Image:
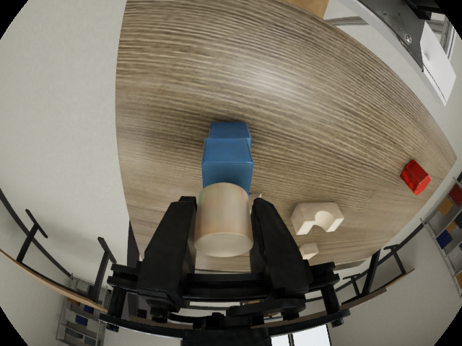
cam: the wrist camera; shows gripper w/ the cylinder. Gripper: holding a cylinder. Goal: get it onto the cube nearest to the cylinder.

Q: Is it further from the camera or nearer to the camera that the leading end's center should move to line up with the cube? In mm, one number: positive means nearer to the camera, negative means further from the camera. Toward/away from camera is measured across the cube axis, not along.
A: 5.1

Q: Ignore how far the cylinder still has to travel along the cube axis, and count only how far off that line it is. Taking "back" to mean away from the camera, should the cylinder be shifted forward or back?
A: forward

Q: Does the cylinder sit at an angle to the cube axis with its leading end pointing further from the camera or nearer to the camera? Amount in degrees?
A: Nearer, 5 deg
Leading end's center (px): (223, 199)
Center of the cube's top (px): (227, 182)
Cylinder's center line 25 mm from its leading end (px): (223, 238)
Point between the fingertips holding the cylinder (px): (223, 213)
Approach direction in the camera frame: [-0.05, -0.62, 0.78]
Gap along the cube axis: 9.0 mm
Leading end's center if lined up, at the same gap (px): (227, 192)
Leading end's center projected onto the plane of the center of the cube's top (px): (222, 188)
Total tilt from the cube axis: 5 deg
